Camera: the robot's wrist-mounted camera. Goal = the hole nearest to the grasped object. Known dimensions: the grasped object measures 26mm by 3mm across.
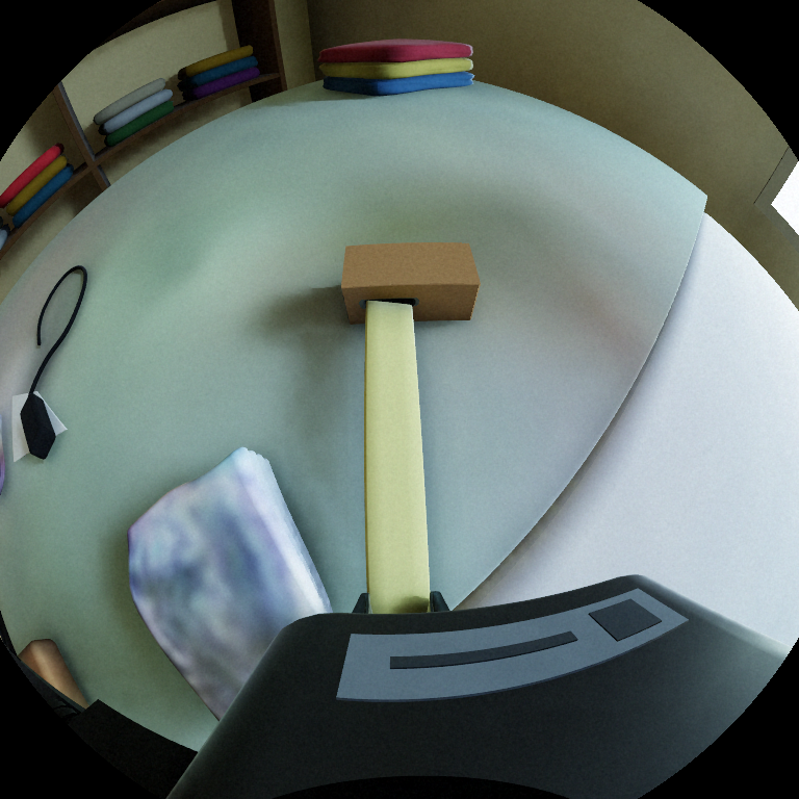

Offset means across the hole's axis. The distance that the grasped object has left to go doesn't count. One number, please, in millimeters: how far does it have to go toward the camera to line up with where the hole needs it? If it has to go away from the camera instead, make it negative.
-1.7 mm

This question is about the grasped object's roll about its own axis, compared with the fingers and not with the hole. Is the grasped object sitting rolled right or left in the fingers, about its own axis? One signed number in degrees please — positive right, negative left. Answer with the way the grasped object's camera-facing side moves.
12

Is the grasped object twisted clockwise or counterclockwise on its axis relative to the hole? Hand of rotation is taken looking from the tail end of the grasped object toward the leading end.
clockwise

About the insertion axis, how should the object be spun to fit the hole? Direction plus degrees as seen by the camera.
CCW 12°

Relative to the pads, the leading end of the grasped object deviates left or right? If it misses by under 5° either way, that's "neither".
neither

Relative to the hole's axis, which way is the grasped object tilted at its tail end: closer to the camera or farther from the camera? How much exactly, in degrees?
0°

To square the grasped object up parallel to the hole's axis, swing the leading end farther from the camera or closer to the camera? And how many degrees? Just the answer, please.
0°

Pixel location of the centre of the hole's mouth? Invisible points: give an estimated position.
(389, 302)

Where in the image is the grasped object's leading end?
(389, 304)

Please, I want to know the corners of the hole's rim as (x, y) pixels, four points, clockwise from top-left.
(362, 300), (415, 297), (415, 306), (363, 308)

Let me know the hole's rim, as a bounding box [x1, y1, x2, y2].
[362, 297, 415, 308]

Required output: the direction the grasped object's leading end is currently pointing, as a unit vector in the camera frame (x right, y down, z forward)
[-0.04, -0.91, 0.41]

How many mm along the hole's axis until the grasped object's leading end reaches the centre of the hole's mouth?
2.3 mm

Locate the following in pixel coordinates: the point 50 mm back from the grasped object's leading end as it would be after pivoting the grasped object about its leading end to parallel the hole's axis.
(391, 382)
